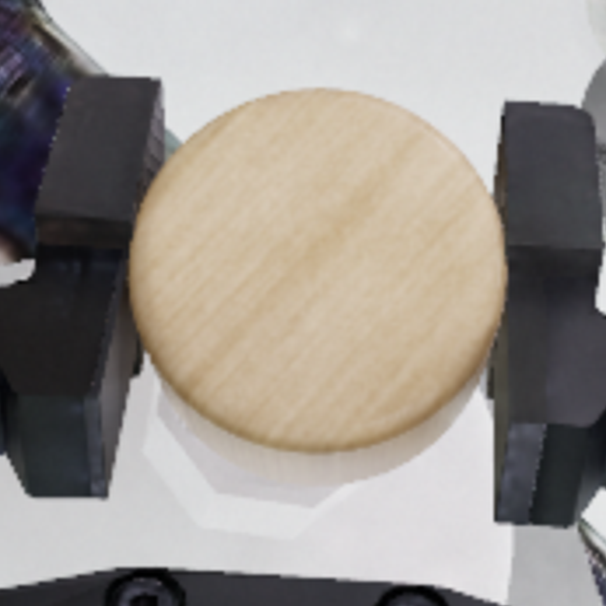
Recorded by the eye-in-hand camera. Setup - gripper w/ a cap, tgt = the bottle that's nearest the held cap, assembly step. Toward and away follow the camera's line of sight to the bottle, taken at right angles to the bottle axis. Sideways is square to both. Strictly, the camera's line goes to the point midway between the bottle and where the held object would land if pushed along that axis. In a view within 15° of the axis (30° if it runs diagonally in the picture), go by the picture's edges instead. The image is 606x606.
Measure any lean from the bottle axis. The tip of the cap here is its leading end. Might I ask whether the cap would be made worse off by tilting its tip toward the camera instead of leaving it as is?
No
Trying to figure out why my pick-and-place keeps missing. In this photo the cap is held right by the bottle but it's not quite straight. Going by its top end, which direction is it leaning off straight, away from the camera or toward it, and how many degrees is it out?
Toward the camera, 9°
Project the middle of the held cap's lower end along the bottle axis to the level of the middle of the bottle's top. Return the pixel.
(280, 388)
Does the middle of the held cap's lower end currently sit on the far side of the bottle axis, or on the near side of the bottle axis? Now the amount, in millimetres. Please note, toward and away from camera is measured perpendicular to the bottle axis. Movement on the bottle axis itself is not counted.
Near side, 0.2 mm
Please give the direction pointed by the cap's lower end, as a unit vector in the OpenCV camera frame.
[-0.03, 0.36, 0.93]
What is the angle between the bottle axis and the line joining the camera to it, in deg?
20 degrees
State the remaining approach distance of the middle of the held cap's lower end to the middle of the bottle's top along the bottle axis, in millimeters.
21.2 mm
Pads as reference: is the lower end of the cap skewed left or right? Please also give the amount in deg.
0 degrees
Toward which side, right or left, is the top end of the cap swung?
left
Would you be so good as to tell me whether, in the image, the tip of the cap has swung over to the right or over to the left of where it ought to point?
It has swung 8° over to the right.
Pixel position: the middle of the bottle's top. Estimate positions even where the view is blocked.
(279, 385)
